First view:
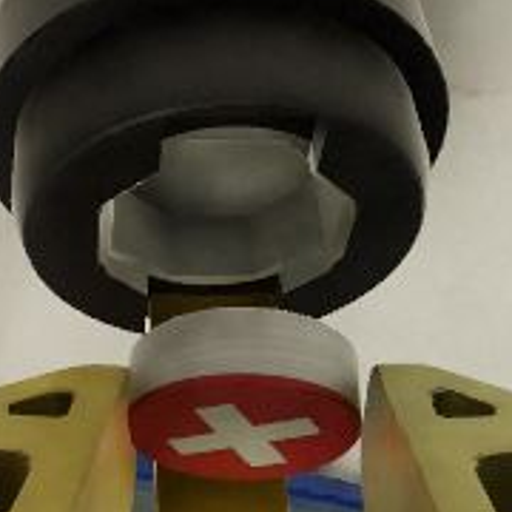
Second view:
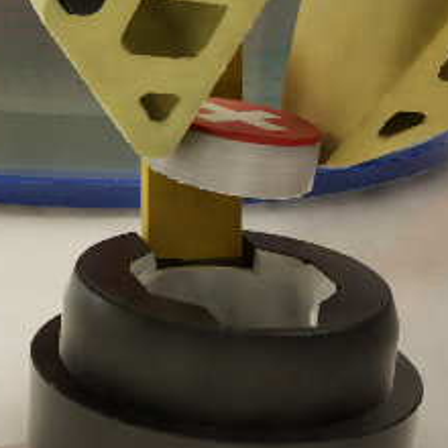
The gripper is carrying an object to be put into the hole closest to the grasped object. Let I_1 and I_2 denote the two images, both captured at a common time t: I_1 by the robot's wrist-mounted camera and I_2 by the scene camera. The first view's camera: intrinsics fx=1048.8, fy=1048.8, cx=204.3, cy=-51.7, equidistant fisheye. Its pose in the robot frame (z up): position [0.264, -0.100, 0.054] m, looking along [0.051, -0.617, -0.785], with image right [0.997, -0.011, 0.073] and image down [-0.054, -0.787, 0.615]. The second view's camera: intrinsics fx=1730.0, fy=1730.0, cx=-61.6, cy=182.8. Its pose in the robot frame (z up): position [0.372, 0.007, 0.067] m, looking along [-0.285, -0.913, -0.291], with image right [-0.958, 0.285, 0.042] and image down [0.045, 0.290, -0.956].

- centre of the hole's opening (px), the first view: (227, 229)
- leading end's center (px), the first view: (243, 363)
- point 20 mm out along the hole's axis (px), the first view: (247, 404)
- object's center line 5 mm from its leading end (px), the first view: (243, 409)
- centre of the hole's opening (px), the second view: (237, 280)
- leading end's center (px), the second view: (227, 175)
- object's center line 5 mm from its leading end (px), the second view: (234, 138)
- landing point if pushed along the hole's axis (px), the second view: (218, 268)
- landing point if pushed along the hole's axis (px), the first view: (231, 256)
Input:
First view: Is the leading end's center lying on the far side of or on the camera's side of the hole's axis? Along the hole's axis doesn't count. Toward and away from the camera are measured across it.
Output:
far side
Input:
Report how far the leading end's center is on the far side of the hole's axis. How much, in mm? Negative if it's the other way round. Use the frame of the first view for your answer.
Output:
4.9
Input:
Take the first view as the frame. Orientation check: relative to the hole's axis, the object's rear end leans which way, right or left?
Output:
left
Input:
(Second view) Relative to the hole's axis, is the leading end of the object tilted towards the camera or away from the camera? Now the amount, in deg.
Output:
towards, 3°
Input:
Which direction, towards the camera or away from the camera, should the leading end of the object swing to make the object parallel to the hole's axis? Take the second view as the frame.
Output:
away
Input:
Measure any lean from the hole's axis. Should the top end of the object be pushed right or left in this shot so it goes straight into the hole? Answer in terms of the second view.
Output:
Left.
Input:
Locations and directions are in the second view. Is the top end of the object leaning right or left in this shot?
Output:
Right.
